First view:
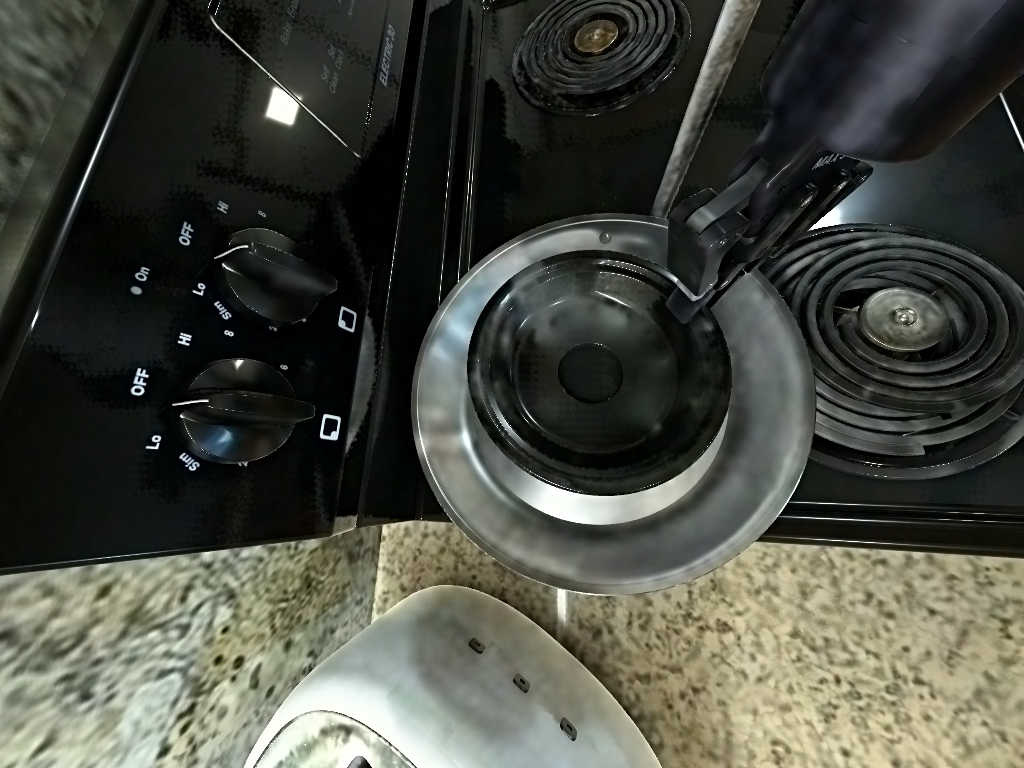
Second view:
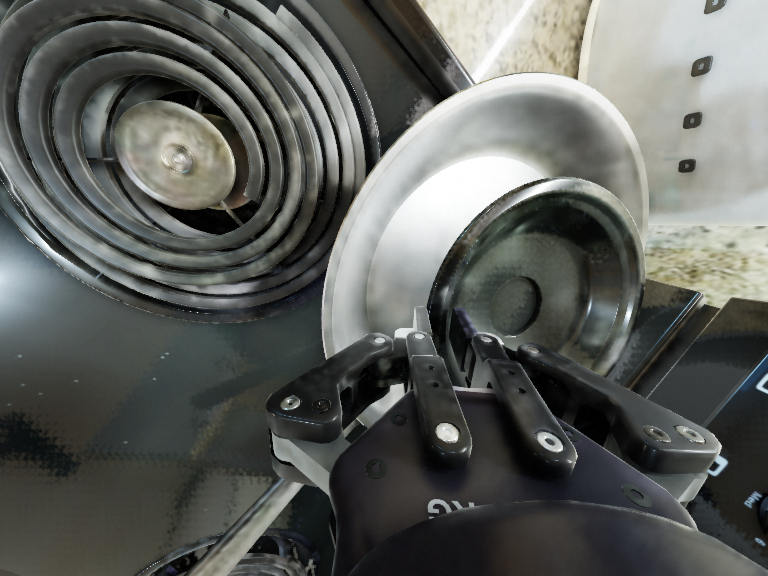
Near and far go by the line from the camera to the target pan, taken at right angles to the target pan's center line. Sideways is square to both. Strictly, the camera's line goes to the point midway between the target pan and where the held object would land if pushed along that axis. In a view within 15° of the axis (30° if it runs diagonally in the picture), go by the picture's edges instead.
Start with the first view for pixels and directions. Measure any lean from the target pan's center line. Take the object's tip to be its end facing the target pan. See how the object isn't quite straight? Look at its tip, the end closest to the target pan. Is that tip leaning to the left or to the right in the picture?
Left

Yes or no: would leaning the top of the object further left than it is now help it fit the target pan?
yes

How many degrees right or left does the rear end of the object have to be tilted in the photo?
7° left.

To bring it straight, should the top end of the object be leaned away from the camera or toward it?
Lean it 2 degrees away from the camera.

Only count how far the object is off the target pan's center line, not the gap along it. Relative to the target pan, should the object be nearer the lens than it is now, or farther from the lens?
Nearer

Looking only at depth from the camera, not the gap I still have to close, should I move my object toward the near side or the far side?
Toward the near side.

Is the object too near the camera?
No

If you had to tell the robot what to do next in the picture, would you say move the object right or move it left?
I'd say move it left.

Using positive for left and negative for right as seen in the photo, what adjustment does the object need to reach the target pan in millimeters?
+1.9 mm
